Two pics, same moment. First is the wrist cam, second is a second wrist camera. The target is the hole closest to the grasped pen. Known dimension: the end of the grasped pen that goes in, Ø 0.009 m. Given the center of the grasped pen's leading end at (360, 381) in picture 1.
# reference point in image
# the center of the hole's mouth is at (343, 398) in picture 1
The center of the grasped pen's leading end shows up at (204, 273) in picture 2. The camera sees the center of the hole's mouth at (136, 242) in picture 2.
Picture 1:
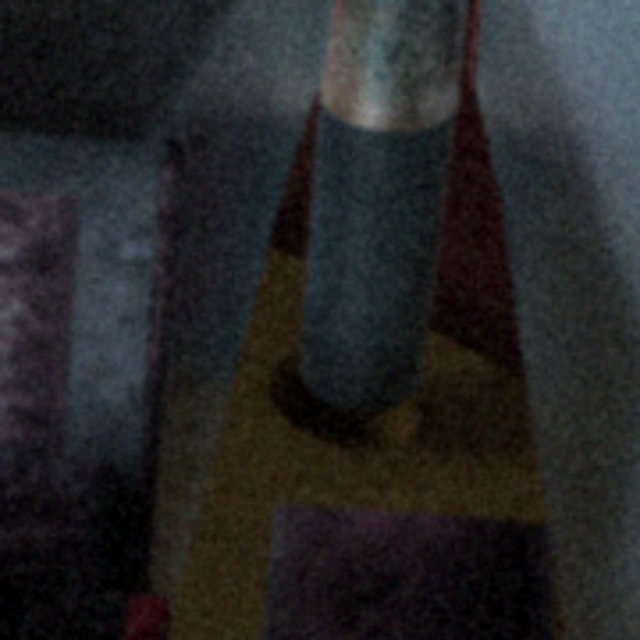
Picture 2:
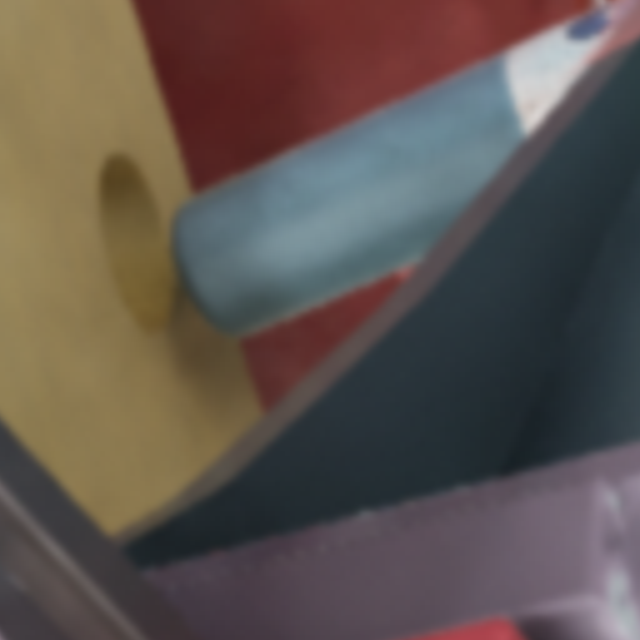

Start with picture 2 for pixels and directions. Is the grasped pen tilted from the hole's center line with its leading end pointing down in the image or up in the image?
Down

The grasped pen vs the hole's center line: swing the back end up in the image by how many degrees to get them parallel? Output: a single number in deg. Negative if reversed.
-9

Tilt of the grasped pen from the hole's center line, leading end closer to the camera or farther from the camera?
Farther

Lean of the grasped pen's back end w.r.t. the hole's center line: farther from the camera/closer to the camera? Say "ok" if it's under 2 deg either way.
Closer

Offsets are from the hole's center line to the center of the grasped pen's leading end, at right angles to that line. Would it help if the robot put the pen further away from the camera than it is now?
Yes
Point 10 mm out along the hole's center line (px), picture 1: (380, 285)
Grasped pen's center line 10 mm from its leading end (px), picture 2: (355, 205)
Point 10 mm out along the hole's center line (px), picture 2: (297, 201)
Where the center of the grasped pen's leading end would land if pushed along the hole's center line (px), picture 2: (130, 291)
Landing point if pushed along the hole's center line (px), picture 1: (343, 433)

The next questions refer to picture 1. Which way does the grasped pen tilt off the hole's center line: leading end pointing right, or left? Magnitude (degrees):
11 deg right

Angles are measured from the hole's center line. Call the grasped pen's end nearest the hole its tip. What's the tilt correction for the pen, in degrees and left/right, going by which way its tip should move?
11° left
